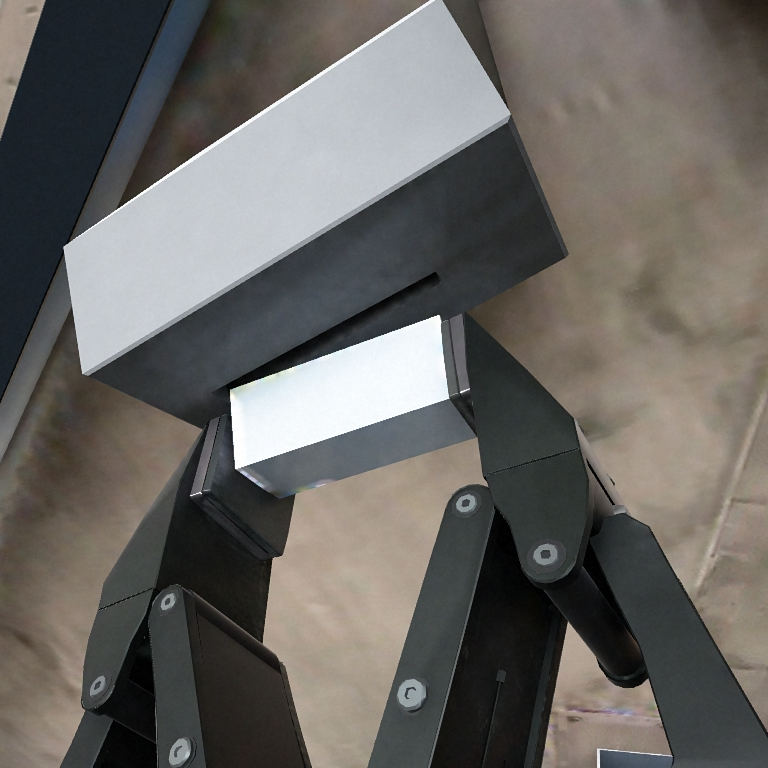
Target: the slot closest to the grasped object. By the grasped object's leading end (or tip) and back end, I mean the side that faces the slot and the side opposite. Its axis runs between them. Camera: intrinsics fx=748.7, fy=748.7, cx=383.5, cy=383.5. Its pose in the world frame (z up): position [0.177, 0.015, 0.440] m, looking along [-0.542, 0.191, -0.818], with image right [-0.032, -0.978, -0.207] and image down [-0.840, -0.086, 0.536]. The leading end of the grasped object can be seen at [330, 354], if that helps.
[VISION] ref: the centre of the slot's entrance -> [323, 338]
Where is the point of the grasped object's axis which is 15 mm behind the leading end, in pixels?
[336, 420]

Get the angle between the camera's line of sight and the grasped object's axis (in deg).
56.7°

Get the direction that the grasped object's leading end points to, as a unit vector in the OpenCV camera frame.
[-0.12, -0.85, 0.51]

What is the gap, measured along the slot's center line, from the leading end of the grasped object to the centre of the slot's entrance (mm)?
5.1 mm

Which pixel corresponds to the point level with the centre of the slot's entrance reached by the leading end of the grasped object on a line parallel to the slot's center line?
[323, 334]

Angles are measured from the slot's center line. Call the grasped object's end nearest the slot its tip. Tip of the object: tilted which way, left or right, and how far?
11.2° to the right

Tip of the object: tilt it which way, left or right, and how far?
11.2° to the left

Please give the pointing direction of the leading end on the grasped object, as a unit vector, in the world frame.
[0.44, 0.29, -0.85]

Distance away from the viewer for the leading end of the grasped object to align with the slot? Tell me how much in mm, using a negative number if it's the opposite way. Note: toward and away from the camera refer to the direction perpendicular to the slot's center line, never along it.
1.5

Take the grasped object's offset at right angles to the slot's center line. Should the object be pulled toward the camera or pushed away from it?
pushed

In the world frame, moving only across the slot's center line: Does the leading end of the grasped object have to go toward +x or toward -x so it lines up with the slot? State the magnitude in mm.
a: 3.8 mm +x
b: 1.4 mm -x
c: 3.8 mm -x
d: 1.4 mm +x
b

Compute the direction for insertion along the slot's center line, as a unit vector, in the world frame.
[0.44, 0.47, -0.77]

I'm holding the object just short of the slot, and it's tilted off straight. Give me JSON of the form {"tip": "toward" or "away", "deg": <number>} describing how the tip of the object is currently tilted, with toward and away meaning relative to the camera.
{"tip": "away", "deg": 2.0}

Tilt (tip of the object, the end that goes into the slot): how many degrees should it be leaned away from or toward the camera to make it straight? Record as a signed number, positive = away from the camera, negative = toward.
-2.0°

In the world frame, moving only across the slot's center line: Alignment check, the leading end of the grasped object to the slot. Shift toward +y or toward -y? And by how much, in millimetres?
+y, 0.2 mm
